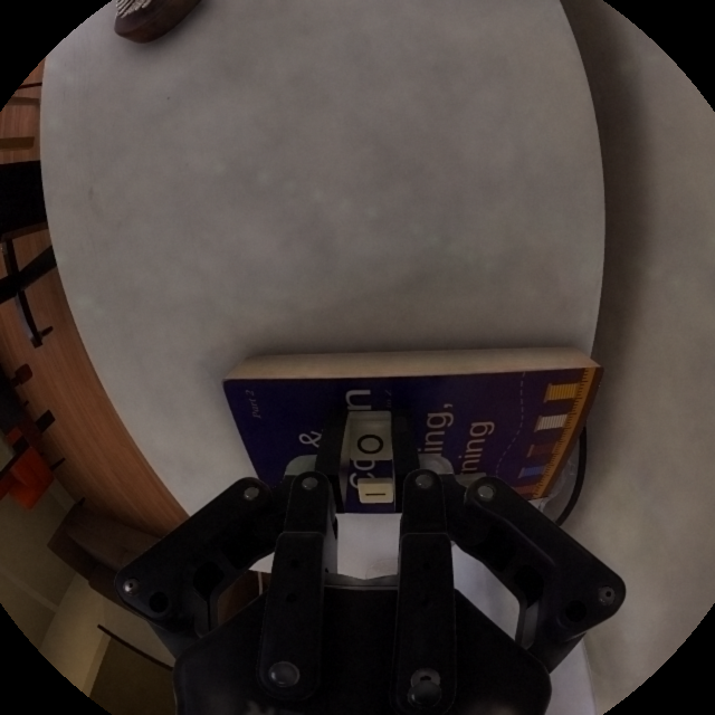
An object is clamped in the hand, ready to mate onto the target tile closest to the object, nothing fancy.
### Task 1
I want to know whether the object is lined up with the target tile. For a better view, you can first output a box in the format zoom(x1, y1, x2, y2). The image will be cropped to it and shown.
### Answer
zoom(300, 380, 420, 500)
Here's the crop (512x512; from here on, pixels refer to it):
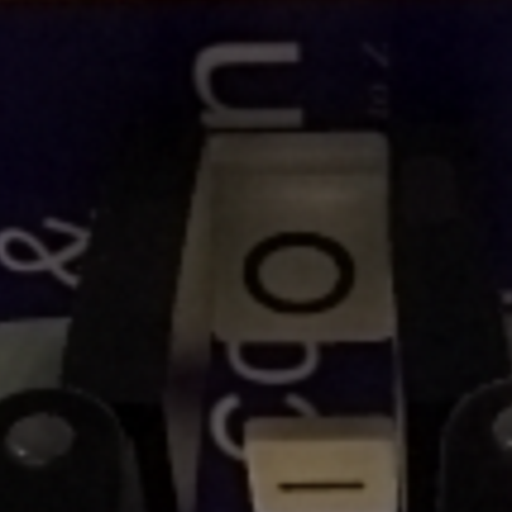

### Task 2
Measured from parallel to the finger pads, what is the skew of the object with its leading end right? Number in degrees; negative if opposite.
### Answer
0.2

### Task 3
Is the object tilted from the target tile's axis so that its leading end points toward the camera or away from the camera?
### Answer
away

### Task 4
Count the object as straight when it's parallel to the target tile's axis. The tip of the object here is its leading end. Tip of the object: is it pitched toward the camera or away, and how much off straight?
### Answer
Away, 9.6°

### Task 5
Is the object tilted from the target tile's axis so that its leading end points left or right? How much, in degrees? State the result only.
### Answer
0.0 degrees

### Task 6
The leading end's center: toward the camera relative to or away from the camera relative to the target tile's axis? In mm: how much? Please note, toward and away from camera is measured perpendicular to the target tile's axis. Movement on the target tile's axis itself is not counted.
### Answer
away, 2 mm

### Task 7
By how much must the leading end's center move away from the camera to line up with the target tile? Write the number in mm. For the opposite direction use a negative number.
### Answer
-2
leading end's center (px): (300, 251)
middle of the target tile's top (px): (299, 226)
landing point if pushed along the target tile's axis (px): (301, 239)
